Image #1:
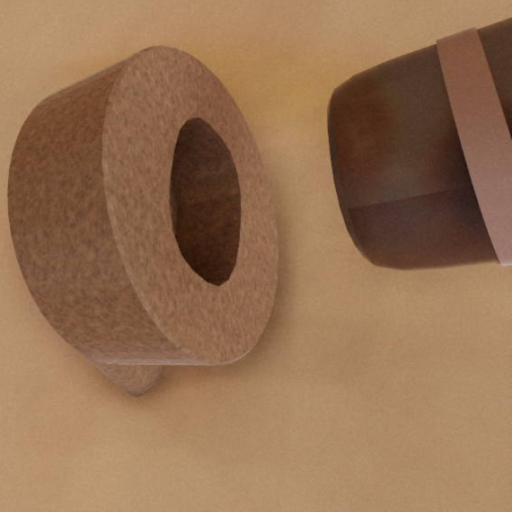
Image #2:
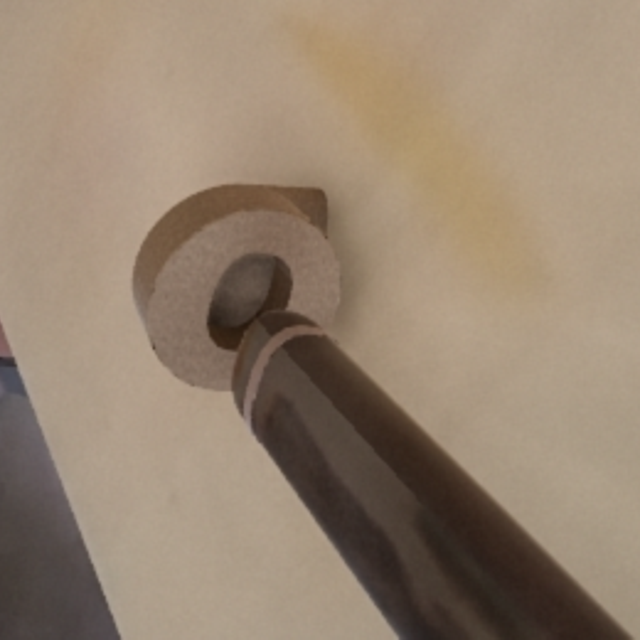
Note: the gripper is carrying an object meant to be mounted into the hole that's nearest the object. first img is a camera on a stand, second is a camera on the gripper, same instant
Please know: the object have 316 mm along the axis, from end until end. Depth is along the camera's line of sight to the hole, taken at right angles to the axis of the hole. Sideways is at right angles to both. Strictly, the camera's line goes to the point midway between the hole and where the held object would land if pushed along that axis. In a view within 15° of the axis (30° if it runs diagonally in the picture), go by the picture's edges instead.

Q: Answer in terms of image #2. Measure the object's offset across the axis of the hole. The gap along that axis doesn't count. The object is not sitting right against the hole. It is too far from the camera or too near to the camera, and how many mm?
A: Too far from the camera, by 0.7 mm.
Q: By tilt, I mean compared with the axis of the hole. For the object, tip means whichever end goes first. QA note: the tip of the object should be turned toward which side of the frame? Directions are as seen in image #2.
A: Right
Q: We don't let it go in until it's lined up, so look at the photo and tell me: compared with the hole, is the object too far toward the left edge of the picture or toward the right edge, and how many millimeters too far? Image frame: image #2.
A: Toward the left edge, 4.4 mm
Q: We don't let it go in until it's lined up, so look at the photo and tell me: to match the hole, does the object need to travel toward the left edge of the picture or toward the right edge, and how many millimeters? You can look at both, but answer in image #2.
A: Toward the right edge, 4.4 mm
